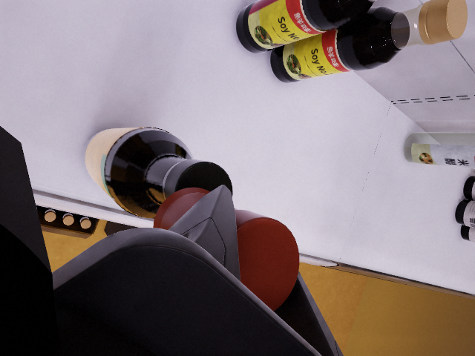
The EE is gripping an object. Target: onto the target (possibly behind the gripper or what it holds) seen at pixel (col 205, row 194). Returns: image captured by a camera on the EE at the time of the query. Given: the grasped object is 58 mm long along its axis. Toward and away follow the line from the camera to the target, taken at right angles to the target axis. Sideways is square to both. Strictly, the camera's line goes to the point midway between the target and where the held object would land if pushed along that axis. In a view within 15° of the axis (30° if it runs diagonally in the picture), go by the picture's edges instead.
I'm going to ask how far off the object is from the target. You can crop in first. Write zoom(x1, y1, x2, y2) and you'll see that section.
zoom(90, 100, 330, 340)
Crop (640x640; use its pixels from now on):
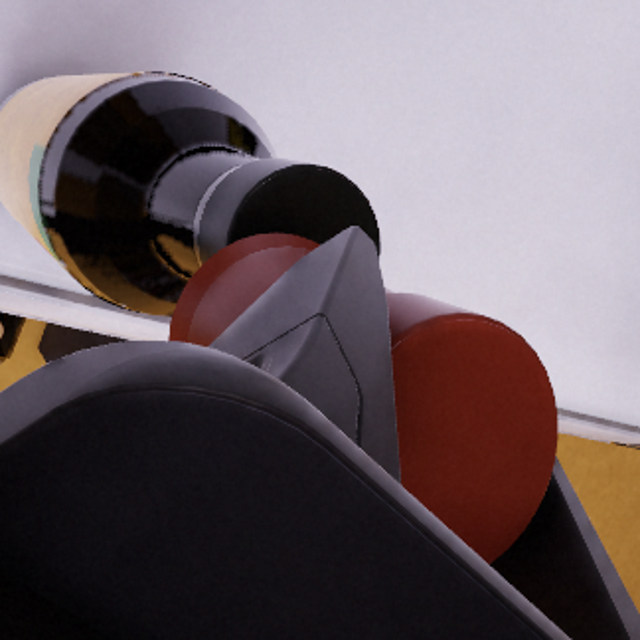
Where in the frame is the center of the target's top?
(308, 253)
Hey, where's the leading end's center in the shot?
(274, 341)
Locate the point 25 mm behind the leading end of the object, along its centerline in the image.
(336, 380)
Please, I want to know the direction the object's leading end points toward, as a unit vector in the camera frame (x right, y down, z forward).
[-0.50, -0.10, 0.86]
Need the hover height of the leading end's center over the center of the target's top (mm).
8.2 mm
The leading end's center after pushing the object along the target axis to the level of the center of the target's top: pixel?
(256, 328)
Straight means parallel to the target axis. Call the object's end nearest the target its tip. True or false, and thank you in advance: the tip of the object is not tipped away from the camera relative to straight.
False
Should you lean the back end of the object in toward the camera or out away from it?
away
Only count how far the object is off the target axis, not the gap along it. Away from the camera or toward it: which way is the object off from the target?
toward
